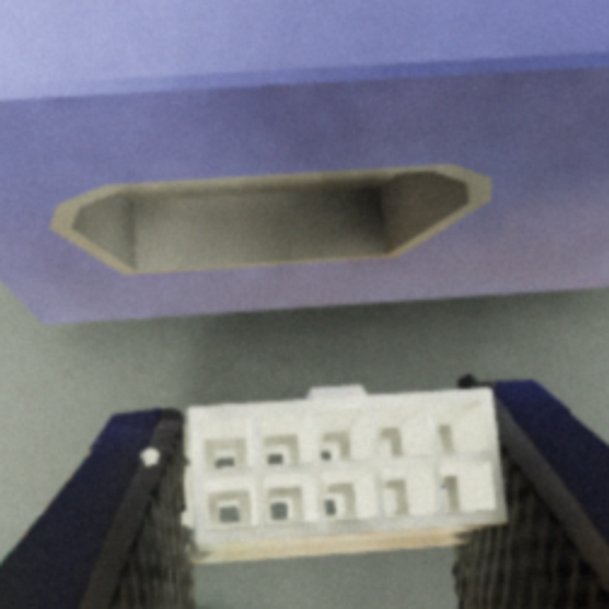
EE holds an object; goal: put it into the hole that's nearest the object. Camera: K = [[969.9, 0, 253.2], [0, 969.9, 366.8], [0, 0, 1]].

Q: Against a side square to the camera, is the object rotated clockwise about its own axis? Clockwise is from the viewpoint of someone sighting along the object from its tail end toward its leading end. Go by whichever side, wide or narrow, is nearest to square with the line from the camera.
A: Yes
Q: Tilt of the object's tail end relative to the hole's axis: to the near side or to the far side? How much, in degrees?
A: 5° to the near side
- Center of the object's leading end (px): (322, 409)
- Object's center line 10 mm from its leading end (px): (332, 529)
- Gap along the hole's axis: 16.0 mm
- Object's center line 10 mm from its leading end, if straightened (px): (332, 529)
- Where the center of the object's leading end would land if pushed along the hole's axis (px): (306, 224)
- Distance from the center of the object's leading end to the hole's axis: 3.2 mm
